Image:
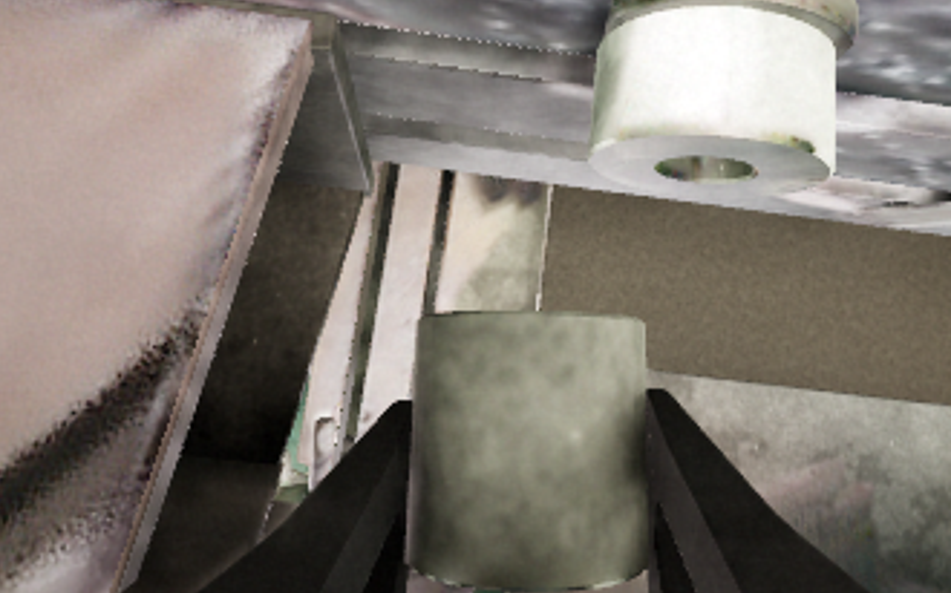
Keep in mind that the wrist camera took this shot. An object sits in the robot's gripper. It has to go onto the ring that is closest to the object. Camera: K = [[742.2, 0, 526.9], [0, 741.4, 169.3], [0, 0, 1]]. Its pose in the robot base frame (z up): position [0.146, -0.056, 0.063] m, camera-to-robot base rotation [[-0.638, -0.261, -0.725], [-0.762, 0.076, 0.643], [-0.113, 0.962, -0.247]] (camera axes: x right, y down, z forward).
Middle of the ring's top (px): (705, 170)
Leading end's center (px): (530, 319)
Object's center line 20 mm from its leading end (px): (528, 460)
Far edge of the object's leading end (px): (541, 326)
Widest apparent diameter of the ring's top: 247 px
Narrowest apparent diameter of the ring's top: 64 px
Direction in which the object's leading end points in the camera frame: [0.02, -0.96, 0.26]
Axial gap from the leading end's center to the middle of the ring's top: 28.2 mm
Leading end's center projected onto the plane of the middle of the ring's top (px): (550, 140)
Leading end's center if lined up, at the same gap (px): (696, 340)

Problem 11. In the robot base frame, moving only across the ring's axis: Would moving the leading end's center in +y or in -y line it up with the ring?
-y

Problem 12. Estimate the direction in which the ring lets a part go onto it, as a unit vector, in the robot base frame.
[0.00, 0.00, -1.00]

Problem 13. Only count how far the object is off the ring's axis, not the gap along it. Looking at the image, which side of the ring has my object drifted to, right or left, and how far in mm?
Left, 25.6 mm

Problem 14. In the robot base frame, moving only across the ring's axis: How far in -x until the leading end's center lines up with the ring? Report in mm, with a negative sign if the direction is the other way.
23.0

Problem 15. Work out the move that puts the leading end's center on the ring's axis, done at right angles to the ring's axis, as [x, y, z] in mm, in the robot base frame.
[-23.0, -15.5, 0.0]

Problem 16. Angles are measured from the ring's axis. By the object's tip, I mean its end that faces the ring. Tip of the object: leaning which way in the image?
Left

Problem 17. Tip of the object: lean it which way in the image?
Right

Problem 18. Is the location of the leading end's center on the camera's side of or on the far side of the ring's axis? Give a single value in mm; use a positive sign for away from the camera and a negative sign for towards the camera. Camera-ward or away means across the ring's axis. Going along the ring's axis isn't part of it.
-10.6

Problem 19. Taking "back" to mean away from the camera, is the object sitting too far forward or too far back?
too far forward

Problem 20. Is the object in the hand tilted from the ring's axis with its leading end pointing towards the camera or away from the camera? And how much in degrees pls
0°
